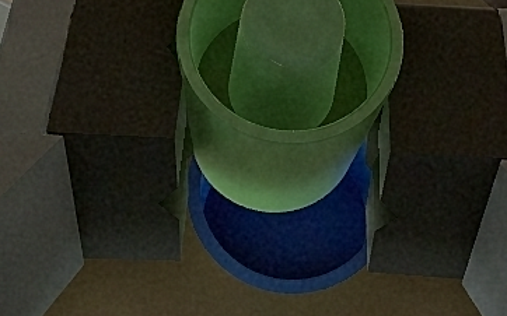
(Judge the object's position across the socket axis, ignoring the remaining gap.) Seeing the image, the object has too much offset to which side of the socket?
The left
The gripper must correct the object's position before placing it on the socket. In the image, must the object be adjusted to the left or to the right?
To the right
